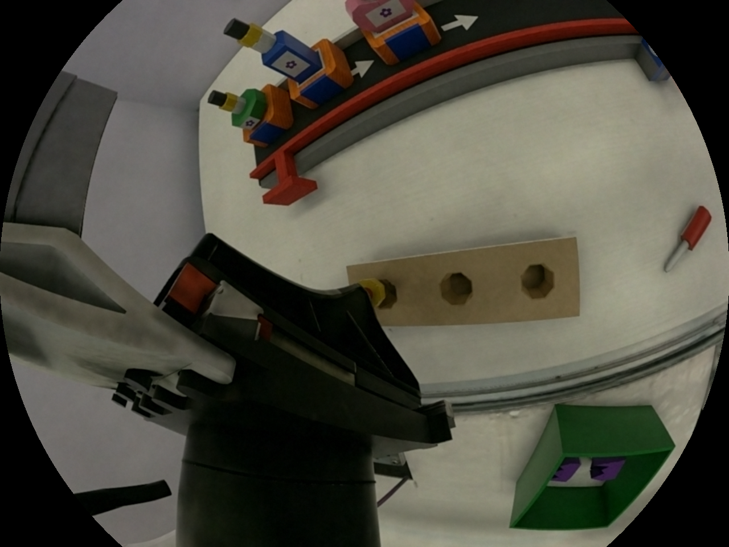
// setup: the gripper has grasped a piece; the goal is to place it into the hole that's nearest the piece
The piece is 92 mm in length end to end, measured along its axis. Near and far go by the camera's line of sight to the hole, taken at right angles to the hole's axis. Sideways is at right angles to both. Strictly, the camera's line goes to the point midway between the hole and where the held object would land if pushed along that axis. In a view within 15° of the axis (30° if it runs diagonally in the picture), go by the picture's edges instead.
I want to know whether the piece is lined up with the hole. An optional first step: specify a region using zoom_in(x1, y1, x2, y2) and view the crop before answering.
zoom_in(320, 230, 420, 330)
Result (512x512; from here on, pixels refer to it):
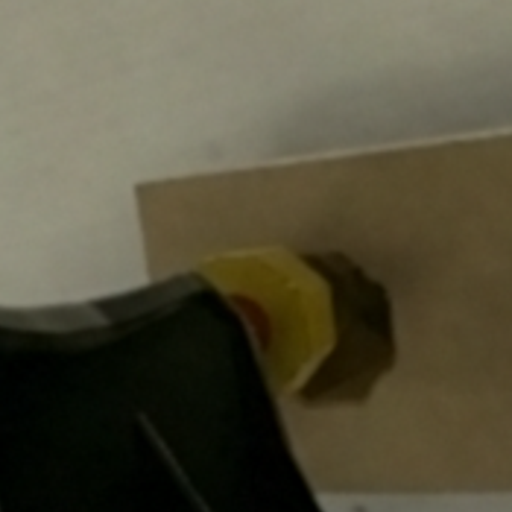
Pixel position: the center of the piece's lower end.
(300, 304)
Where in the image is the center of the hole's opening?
(322, 331)
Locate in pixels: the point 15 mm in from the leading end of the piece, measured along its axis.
(270, 317)
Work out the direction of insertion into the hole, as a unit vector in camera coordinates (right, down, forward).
[0.51, -0.13, 0.85]
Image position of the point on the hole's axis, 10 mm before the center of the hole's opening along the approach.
(294, 344)
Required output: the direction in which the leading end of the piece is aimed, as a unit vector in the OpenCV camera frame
[0.35, -0.07, 0.93]
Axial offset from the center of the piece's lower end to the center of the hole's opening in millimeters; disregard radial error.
4 mm
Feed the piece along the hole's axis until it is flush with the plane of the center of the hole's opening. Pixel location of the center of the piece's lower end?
(311, 300)
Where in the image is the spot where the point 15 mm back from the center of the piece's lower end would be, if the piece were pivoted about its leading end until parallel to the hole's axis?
(254, 323)
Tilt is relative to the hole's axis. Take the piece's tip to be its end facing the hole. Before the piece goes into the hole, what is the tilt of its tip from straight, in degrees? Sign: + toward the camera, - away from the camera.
-10°
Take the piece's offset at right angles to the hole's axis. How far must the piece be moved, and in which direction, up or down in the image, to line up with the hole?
5 mm down
